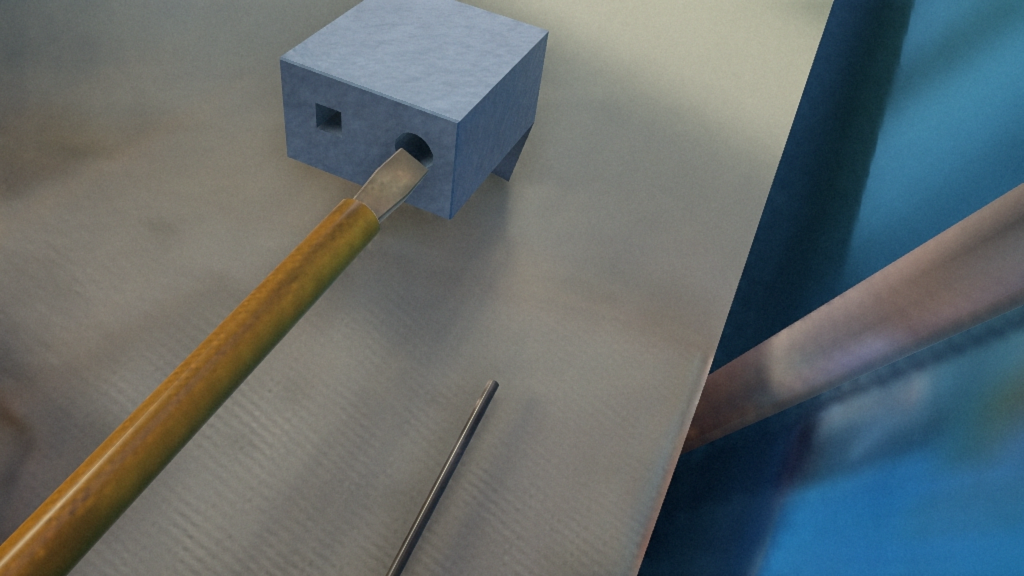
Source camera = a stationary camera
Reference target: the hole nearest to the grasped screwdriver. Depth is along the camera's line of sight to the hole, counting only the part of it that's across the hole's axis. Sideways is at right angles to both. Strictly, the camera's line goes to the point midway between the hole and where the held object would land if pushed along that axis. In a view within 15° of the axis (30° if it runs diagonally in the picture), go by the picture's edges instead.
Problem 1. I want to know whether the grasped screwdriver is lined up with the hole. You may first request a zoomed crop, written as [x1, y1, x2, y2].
[320, 100, 500, 280]
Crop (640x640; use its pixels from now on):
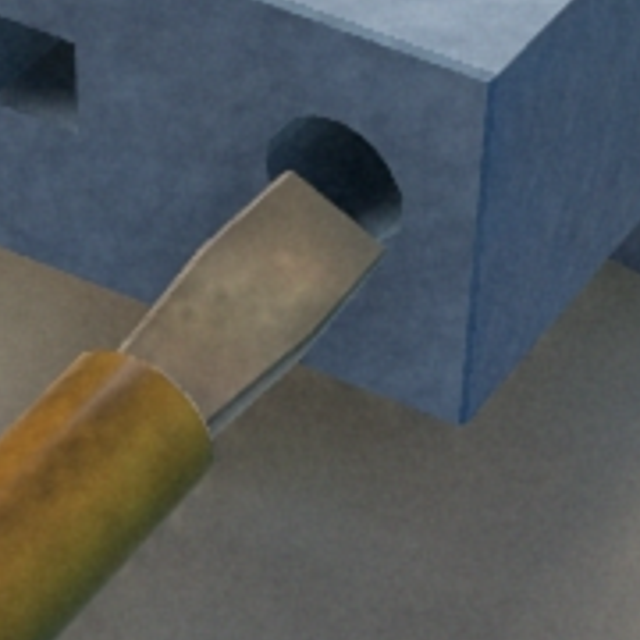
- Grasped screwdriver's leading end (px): (336,212)
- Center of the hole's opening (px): (334,185)
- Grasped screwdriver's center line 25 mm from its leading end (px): (19,570)
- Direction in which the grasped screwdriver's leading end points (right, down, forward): [0.46, -0.68, 0.56]
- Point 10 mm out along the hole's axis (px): (228,291)
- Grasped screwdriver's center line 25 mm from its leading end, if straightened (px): (34,514)
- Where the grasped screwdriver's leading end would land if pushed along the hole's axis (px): (387,161)
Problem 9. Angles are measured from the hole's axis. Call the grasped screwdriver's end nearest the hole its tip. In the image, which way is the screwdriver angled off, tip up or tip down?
Tip up
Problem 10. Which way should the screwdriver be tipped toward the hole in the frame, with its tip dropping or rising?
dropping
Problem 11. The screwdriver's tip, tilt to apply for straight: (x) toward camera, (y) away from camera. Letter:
y
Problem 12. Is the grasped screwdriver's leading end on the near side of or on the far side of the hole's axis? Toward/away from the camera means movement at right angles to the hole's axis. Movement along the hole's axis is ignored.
Near side
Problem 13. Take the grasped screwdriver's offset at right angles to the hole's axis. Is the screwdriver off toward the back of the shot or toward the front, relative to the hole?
Toward the front
